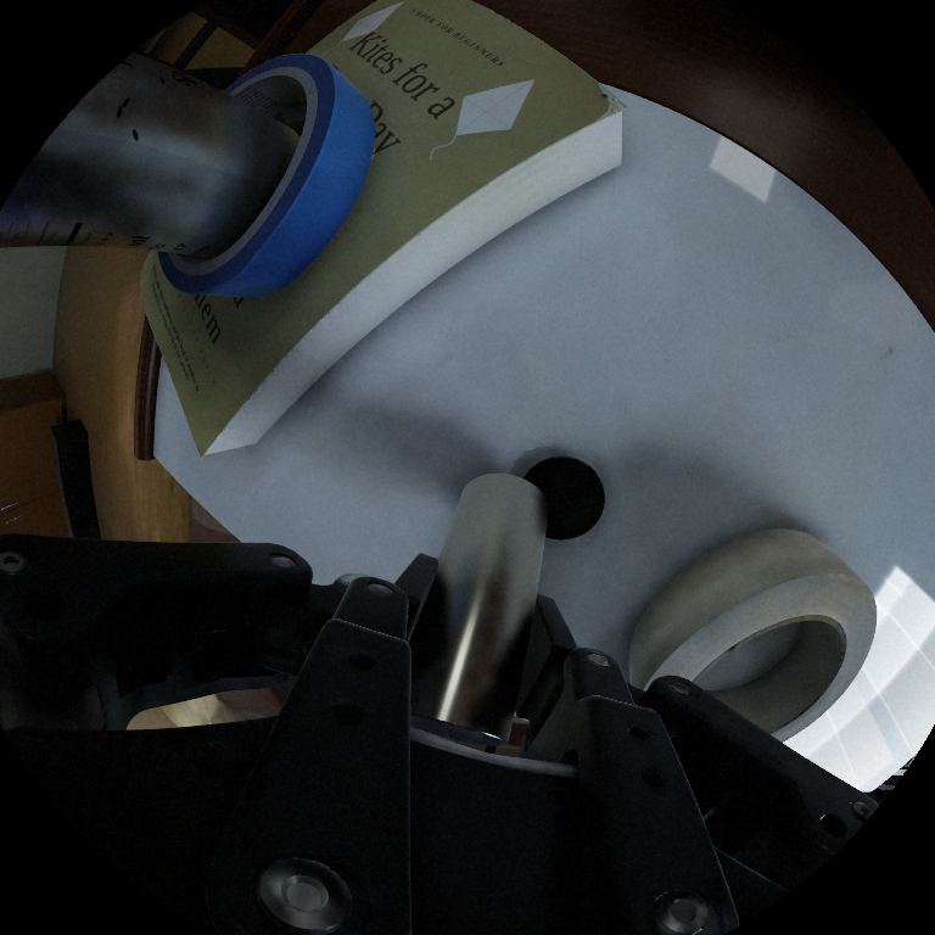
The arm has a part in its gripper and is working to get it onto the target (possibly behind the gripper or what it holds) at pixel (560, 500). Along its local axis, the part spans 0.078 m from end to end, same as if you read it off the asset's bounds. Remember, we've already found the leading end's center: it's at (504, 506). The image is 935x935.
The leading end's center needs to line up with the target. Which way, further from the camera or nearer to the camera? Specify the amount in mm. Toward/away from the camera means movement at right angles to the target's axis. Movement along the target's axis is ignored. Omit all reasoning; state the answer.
nearer, 5.2 mm

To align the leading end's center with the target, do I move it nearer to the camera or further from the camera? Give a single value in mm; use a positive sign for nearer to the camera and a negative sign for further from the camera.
5.2

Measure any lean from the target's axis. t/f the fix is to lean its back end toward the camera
true

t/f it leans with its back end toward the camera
false
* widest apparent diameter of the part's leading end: 88 px
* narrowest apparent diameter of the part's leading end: 60 px
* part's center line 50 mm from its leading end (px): (470, 636)
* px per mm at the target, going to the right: 2.7
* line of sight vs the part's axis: 48°
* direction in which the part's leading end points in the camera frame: [0.24, -0.64, 0.73]
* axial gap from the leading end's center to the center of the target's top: 8.8 mm
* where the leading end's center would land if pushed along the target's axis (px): (508, 498)
